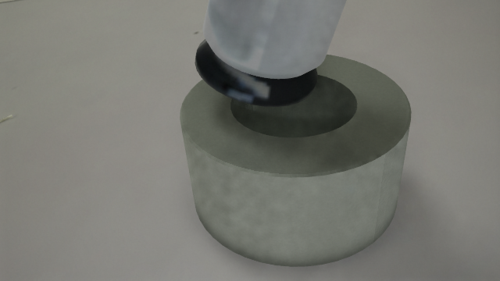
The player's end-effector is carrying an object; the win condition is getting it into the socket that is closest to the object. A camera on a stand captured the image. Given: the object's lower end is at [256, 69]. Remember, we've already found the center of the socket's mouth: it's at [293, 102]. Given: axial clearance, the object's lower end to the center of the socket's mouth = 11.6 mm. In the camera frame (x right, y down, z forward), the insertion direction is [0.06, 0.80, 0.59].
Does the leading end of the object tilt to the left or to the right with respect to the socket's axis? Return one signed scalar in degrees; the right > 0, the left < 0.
-15
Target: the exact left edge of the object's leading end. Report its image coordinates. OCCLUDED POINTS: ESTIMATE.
[195, 58]
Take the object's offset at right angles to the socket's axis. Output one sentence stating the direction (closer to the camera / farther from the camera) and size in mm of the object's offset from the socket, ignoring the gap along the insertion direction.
The object is 4 mm farther from the camera.
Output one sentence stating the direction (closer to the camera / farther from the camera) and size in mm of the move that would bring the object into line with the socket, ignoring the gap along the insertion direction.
Move it 4 mm closer to the camera.
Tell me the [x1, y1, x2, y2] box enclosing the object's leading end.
[194, 37, 315, 106]
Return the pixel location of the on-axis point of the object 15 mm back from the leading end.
[265, 32]
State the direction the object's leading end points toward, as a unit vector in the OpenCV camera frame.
[-0.20, 0.74, 0.64]
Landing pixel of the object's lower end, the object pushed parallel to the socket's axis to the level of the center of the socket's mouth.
[257, 97]
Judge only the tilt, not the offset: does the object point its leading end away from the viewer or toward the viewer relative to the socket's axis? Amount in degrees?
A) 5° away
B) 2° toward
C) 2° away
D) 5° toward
A
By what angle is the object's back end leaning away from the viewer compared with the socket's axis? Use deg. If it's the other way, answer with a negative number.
-5
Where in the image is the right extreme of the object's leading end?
[315, 80]
